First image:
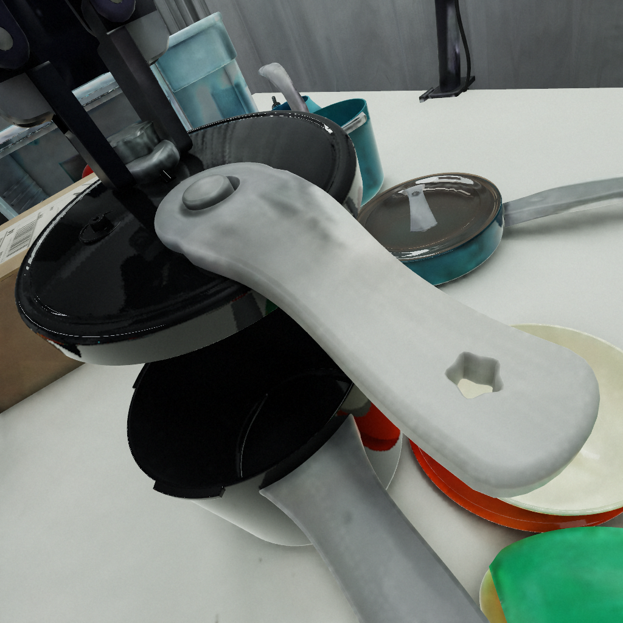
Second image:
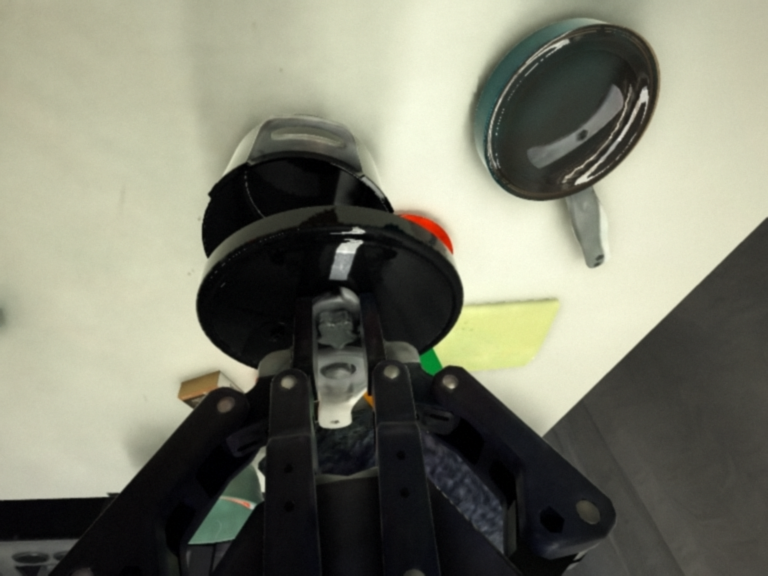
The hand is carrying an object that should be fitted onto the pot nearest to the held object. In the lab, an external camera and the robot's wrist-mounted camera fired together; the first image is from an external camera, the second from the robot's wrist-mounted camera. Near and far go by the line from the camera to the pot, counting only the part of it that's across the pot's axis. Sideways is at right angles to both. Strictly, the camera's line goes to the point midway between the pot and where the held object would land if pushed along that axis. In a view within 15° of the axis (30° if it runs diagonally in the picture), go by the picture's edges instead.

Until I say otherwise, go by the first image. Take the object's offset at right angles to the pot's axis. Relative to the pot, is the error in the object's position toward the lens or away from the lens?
Away from the lens
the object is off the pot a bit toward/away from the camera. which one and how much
away, 9 mm
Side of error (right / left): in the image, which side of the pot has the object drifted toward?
Right
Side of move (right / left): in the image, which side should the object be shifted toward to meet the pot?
Left
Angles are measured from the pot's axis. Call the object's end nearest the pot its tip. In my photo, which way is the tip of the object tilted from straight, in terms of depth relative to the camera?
Away from the camera
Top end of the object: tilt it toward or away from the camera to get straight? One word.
away
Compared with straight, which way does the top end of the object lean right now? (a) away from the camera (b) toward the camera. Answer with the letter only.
b
